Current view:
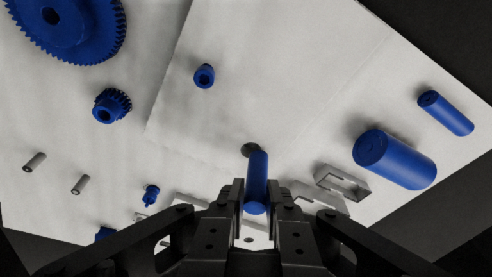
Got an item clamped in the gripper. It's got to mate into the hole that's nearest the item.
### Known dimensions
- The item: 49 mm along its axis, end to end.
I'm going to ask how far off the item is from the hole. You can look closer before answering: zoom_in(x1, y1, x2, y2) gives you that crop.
zoom_in(210, 120, 310, 220)
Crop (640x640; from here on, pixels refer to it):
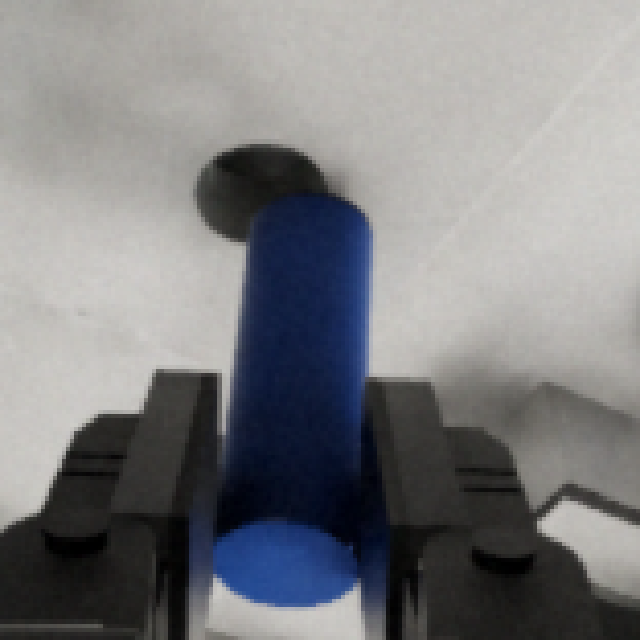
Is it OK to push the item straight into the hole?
Not yet. Tilt the item's rear end 5.9° right and 2.7° towards the camera, pivoting on its leading end. Shift the item 6.2 mm left and 4.5 mm towards the camera. Then slide it straight in.
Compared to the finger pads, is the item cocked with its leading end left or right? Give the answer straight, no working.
Right
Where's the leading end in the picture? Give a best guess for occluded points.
(311, 233)
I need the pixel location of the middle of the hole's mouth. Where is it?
(261, 196)
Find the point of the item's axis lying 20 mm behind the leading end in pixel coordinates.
(301, 352)
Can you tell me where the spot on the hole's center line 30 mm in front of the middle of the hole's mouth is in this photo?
(265, 369)
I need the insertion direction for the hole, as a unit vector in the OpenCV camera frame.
[0.00, -0.60, 0.80]
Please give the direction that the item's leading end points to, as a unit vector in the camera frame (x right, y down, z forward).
[0.10, -0.64, 0.76]
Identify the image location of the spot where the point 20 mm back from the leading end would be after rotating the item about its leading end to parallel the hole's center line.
(318, 346)
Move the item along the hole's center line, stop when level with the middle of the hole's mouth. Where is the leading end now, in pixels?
(310, 220)
